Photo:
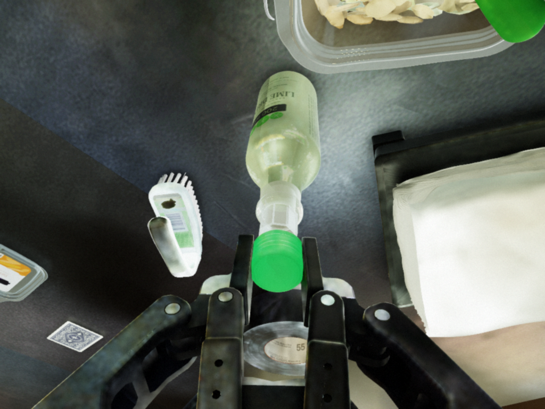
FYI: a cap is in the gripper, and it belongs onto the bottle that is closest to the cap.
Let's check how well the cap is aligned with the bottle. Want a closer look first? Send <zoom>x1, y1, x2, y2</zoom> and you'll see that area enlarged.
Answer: <zoom>230, 180, 340, 290</zoom>
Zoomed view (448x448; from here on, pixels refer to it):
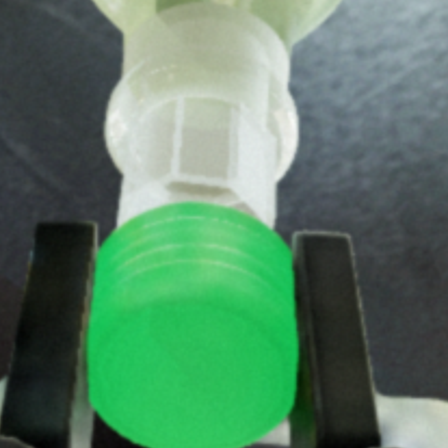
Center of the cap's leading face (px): x=196, y=280
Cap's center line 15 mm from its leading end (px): x=191, y=361
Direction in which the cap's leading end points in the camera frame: [0.05, -0.50, 0.86]
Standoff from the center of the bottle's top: 4.9 mm
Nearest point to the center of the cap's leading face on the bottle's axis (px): x=191, y=260
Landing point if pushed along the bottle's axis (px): x=198, y=250

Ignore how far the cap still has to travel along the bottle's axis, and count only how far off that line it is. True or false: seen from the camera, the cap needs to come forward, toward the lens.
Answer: True

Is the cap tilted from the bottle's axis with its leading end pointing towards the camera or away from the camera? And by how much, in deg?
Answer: Away, 11°

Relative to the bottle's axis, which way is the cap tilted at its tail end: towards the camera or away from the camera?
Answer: Towards
